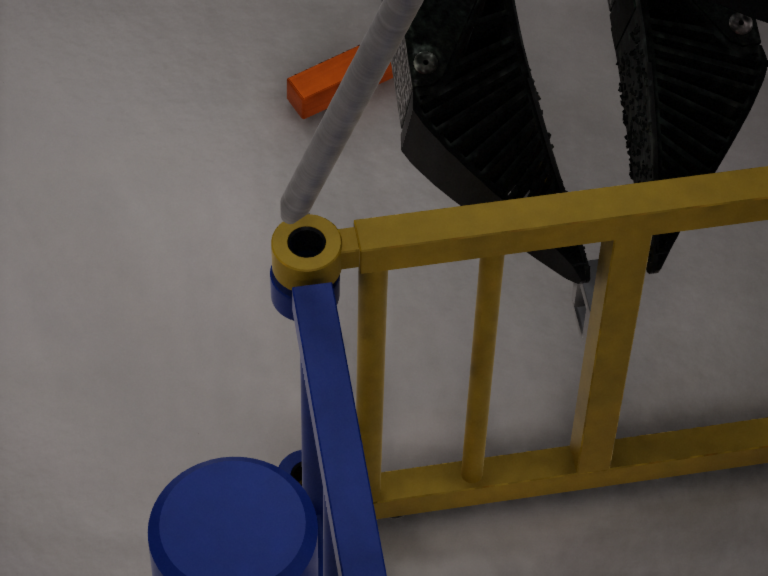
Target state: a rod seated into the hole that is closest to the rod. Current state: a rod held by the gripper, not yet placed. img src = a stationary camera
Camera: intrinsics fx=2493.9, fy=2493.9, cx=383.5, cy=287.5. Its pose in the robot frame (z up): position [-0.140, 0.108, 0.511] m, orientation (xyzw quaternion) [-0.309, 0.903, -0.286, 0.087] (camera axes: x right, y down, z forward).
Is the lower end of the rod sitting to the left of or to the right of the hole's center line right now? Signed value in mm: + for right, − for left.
-3.3
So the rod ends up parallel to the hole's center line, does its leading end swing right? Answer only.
yes
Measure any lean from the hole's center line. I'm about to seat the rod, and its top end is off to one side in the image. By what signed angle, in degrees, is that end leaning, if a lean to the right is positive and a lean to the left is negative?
15°
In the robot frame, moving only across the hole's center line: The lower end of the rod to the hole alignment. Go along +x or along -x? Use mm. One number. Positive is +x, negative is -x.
-1.2
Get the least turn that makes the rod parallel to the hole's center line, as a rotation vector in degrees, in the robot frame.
[-4, 16, 0]
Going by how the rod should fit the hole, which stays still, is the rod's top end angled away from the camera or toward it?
The top end is angled 7 degrees toward the camera.
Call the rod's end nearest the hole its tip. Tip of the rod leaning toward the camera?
No
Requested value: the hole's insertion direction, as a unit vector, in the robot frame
[0.00, 0.00, -1.00]
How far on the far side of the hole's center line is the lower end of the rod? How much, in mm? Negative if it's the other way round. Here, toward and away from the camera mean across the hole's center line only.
-2.2
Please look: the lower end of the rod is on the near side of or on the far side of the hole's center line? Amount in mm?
2.2 mm to the near side
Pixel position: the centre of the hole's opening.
(306, 241)
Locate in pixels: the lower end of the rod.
(289, 216)
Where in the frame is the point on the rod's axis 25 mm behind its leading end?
(323, 152)
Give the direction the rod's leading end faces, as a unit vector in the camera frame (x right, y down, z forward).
[-0.28, 0.45, 0.85]
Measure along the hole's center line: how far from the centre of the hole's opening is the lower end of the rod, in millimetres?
11.5 mm
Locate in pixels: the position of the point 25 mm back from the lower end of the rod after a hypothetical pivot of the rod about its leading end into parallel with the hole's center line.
(287, 135)
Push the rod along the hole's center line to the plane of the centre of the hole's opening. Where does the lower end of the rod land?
(289, 251)
